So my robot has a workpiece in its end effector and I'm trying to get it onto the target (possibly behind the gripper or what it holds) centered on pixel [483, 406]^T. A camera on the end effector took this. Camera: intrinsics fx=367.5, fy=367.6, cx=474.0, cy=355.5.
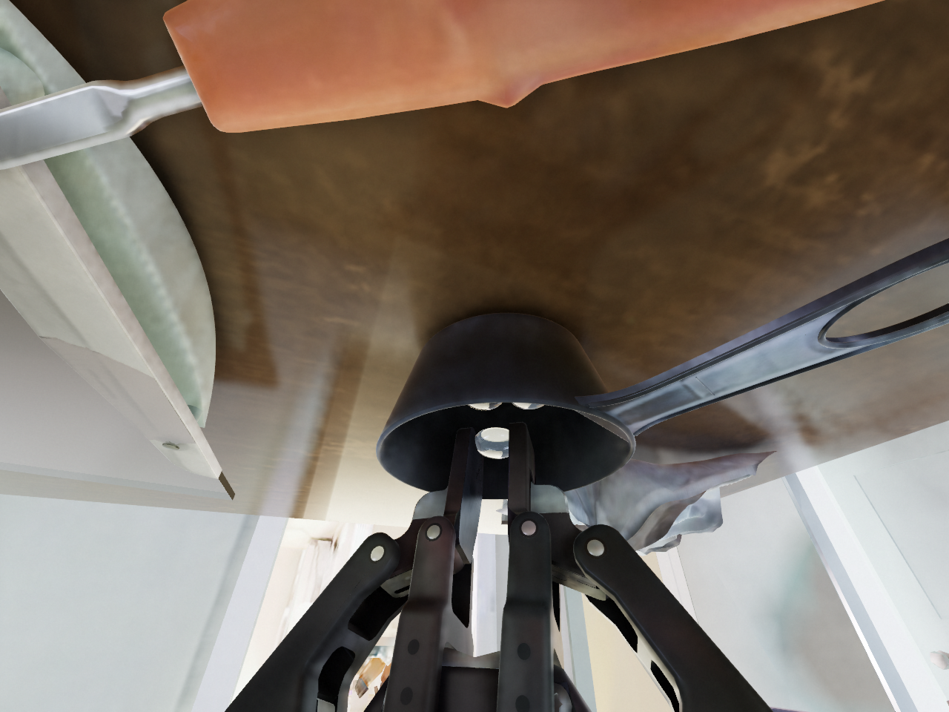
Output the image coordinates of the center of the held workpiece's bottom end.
(496, 435)
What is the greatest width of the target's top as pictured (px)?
26 px
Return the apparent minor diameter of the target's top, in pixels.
13 px
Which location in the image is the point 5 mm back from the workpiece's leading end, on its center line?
(496, 446)
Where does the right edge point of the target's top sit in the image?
(496, 405)
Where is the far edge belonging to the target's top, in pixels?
(484, 412)
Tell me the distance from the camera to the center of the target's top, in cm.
16.3 cm
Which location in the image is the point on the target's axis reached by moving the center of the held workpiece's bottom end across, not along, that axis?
(483, 432)
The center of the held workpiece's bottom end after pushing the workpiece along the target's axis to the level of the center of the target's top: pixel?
(495, 408)
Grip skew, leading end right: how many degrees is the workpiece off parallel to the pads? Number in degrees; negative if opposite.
0
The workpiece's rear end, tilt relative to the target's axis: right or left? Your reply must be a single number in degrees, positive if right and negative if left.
-1
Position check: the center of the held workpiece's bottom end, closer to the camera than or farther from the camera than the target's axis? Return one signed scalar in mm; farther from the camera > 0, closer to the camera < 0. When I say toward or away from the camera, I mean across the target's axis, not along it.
2.1
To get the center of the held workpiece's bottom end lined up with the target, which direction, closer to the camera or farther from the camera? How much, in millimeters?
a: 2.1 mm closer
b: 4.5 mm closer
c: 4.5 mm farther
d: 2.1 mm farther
a
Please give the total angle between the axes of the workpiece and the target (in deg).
2°
